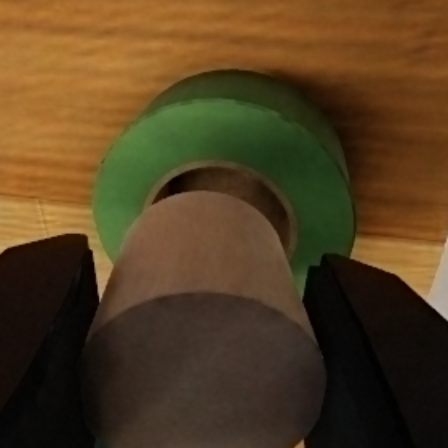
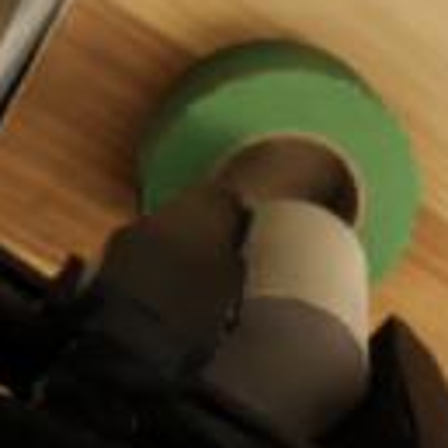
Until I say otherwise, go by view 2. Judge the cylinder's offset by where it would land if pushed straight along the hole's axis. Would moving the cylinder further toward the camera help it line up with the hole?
Yes
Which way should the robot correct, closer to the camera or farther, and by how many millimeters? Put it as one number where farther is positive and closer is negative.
-2.7 mm
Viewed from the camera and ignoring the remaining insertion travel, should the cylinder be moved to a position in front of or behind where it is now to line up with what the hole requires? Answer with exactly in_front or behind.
in_front
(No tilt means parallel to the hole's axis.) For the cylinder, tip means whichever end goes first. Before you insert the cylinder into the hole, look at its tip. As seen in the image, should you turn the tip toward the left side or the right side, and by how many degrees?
The left side, 12.9 degrees
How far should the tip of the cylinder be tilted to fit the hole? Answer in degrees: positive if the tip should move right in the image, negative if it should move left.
-12.9°
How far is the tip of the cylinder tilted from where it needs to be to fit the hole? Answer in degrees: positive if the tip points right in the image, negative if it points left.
+12.9°
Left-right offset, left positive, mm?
3.1 mm
